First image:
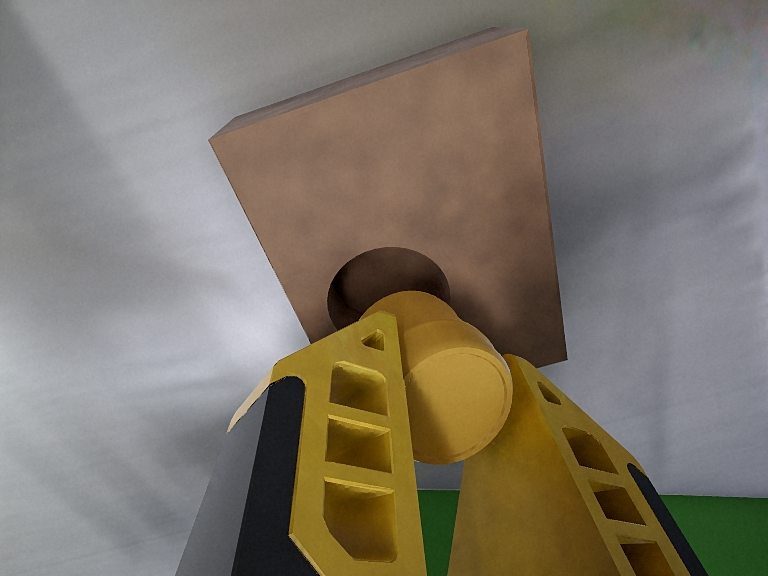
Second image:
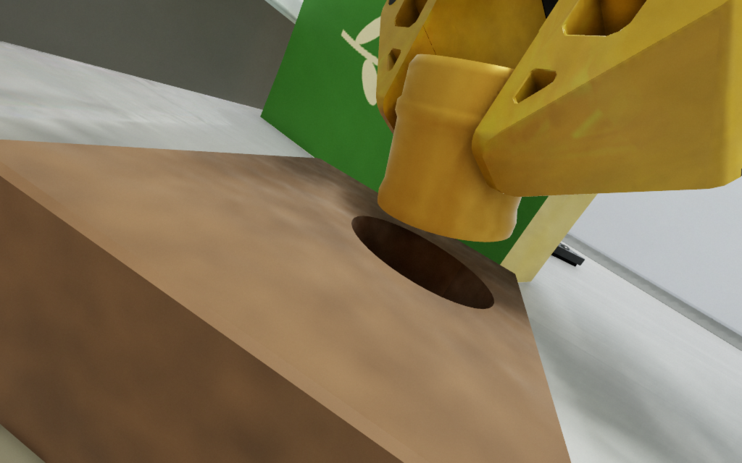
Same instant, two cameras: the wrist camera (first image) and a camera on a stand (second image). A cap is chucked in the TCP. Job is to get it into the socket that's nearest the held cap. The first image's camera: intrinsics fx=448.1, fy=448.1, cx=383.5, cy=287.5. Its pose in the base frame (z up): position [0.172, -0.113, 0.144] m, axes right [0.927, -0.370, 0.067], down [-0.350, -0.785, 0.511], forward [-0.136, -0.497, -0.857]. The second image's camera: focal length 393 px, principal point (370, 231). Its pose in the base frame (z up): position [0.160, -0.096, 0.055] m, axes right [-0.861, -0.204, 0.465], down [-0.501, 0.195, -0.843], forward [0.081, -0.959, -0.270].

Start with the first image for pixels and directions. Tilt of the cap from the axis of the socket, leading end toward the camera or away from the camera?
Away
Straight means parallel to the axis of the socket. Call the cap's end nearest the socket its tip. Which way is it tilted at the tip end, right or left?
left
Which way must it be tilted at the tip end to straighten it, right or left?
right
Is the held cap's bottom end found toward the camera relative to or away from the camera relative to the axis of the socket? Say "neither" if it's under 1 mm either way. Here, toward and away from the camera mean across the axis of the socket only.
Away
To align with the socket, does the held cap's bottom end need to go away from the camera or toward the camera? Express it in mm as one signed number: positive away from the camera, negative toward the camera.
-9
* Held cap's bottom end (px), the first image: (405, 345)
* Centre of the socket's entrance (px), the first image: (389, 302)
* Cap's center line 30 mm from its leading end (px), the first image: (446, 399)
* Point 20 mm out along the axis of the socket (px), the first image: (395, 343)
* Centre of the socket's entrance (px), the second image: (422, 257)
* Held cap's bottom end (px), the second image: (443, 213)
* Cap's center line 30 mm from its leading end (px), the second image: (478, 87)
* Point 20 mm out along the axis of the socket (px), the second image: (468, 182)
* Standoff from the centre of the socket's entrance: 10 mm
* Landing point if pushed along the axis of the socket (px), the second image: (423, 246)
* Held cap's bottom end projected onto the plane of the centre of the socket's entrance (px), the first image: (402, 325)
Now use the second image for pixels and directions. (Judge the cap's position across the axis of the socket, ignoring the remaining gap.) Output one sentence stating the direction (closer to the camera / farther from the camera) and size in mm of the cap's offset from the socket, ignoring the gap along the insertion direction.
The cap is 9 mm farther from the camera.
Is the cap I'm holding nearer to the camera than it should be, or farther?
It's farther than it should be.
